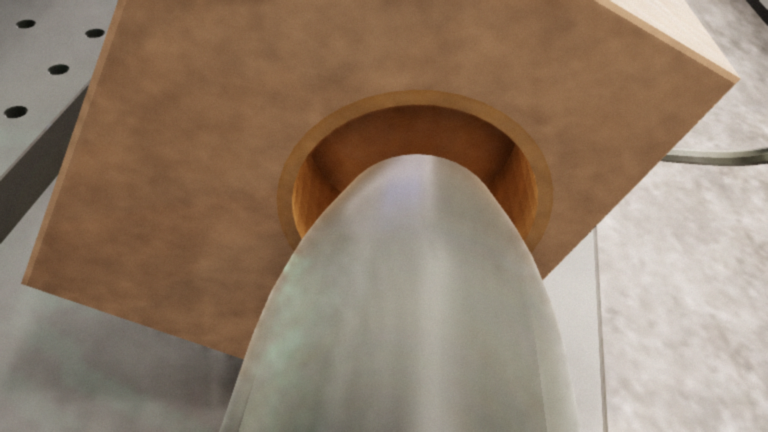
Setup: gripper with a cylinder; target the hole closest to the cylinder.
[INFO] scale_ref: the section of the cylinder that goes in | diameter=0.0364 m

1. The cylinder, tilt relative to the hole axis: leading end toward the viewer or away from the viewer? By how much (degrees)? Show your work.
Leading end at [418, 218]
30 mm back along its center line: [408, 348]
If it were straight, that would be at [425, 367]
The difference has a component of 17.7 px toward the viewer
At about 4.99 px/mm, that's 17.7 / 4.99 = 3.5 mm
Its tail end leans asin(3.5 / 30) = 7° that way, so its leading end points away from the viewer
Final answer: away, 7 degrees
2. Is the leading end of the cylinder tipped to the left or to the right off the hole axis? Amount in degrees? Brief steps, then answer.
Leading end at [418, 218]
30 mm back along its center line: [408, 348]
If it were straight, that would be at [425, 367]
The difference has a component of 15.4 px to the left
At about 7.77 px/mm, that's 15.4 / 7.77 = 2.0 mm
Its tail end leans asin(2.0 / 30) = 4° that way, so its leading end points to the right
Final answer: right, 4 degrees
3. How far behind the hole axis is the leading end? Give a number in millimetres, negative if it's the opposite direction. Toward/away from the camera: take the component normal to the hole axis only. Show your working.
Leading end at [418, 218], hole at [414, 210]
Gap along the axis ≈ 6.6 mm
Pushed straight in, it lands at [417, 192]
Its miss has a component of 17.1 px toward the viewer
Scale that way ≈ 4.59 px/mm
Offset = 17.1 / 4.59 = 3.7 mm
Final answer: -3.7
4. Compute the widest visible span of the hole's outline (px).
245 px
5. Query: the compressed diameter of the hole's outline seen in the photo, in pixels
189 px
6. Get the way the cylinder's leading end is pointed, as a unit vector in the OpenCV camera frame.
[0.08, -0.55, 0.83]
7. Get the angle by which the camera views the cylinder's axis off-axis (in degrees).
34 degrees
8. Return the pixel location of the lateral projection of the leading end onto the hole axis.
[415, 235]
